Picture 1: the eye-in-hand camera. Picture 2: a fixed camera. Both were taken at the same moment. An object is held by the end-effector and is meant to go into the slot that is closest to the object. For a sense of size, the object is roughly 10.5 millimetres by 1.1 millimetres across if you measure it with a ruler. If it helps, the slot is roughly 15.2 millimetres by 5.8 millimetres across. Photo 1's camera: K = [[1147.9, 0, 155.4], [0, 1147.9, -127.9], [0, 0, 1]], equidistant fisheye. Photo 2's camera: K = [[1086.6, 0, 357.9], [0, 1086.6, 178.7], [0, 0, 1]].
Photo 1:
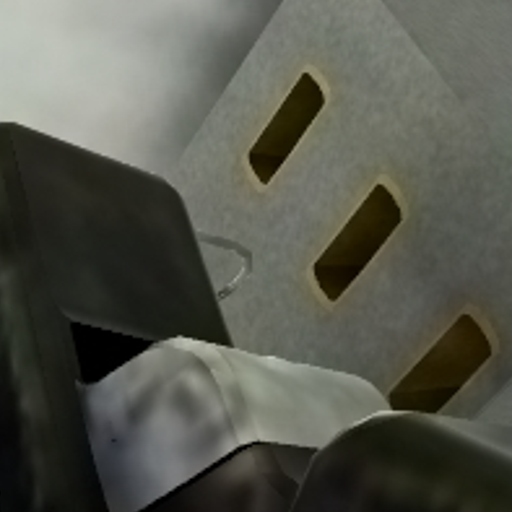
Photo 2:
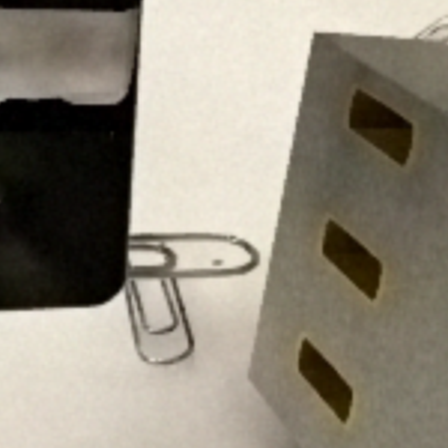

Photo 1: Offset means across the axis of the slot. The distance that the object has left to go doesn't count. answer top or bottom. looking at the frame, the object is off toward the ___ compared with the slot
bottom

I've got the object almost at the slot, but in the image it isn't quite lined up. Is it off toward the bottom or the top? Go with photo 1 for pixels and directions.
bottom

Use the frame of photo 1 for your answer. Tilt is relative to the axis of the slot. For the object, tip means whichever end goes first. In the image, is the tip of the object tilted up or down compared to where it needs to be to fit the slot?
down

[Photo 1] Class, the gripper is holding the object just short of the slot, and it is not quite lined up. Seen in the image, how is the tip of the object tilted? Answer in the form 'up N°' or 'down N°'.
down 10°

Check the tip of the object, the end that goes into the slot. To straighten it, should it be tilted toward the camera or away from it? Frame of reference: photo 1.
Toward the camera

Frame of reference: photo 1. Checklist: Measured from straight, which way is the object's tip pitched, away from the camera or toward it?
The tip is pitched 6° away from the camera.
